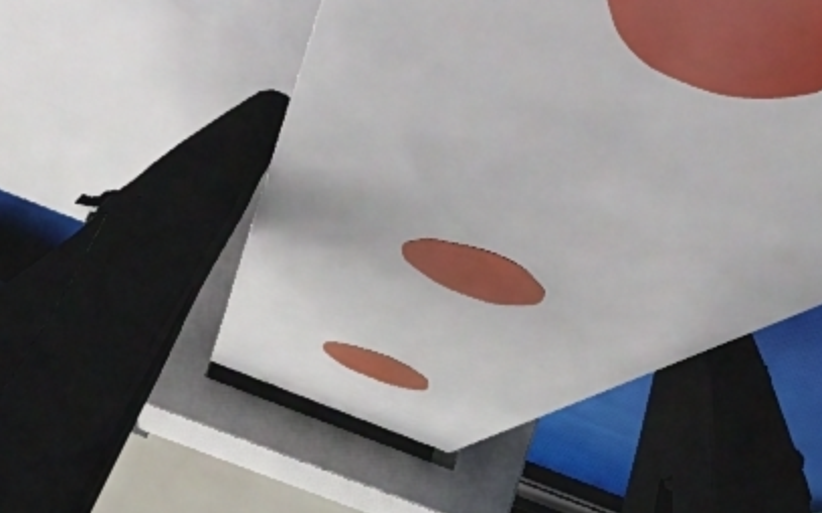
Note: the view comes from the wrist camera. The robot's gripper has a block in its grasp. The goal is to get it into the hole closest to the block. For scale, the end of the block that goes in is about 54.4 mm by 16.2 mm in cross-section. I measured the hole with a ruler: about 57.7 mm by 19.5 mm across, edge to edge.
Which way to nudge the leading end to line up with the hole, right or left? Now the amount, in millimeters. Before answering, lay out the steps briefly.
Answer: Leading end at (344, 372), hole at (345, 383)
Gap along the axis ≈ 5.3 mm
Pushed straight in, it lands at (340, 377)
Its miss has a component of 5.5 px left
Scale that way ≈ 4.53 px/mm
Offset = 5.5 / 4.53 = 1.2 mm
Answer: 1.2 mm right

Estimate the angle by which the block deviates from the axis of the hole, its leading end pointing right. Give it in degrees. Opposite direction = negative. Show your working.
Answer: Leading end at (344, 372)
50 mm back along its center line: (394, 322)
If it were straight, that would be at (393, 320)
The difference has a component of 1.1 px right
At about 5.75 px/mm, that's 1.1 / 5.75 = 0.2 mm
Its tail end leans asin(0.2 / 50) = 0° that way
Answer: 0

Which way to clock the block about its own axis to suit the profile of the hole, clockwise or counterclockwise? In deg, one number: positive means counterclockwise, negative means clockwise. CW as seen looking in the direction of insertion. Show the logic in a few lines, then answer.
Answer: Across its leading end, its midline runs from (223, 325) to (460, 418)
Matched to the hole, that would run from (223, 325) to (460, 418)
So it's rolled about 0°
Answer: 0

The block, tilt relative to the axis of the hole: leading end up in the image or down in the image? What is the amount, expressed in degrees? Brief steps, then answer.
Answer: Leading end at (344, 372)
50 mm back along its center line: (394, 322)
If it were straight, that would be at (393, 320)
The difference has a component of 1.1 px down in the image
At about 5.73 px/mm, that's 1.1 / 5.73 = 0.2 mm
Its tail end leans asin(0.2 / 50) = 0° that way
Answer: 0°

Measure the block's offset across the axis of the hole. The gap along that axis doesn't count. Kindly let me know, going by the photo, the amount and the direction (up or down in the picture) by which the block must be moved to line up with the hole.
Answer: Down, 1.3 mm

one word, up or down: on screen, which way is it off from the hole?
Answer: up
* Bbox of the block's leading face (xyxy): [209, 291, 472, 453]
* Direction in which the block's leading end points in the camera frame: [-0.21, 0.18, 0.96]
